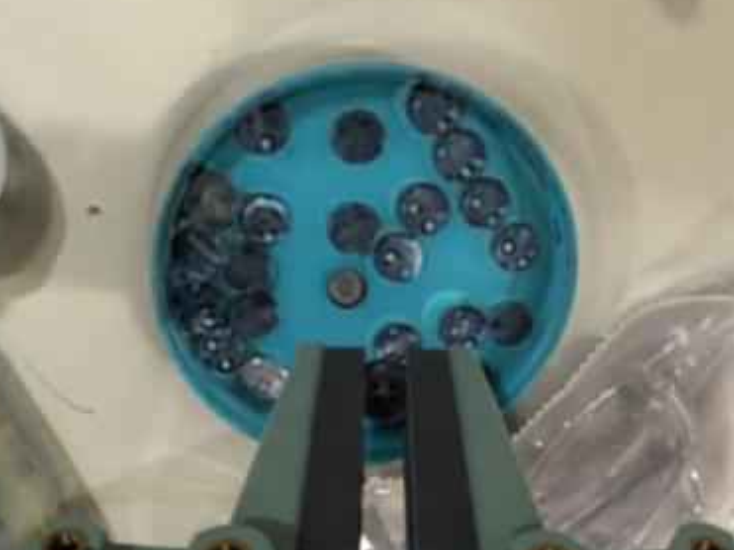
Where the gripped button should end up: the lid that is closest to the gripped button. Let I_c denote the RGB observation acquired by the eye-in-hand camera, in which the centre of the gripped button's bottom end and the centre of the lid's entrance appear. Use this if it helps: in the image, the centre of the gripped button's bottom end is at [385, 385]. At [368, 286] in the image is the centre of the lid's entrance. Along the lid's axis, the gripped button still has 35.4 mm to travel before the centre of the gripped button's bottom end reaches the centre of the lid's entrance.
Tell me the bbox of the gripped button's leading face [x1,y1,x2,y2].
[350, 355, 420, 413]
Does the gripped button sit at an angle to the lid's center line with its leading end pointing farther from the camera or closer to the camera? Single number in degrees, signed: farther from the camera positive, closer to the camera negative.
-4
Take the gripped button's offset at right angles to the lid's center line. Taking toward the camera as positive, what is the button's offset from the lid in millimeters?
-7 mm
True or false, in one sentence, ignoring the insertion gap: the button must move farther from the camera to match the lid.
False, it must not move farther from the camera.
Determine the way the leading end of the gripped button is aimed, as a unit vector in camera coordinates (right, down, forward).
[0.00, -0.56, 0.83]
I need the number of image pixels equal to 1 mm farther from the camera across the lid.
4.0
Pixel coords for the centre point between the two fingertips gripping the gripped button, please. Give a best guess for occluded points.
[385, 403]
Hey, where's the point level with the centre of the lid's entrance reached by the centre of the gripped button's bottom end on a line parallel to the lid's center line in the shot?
[370, 312]
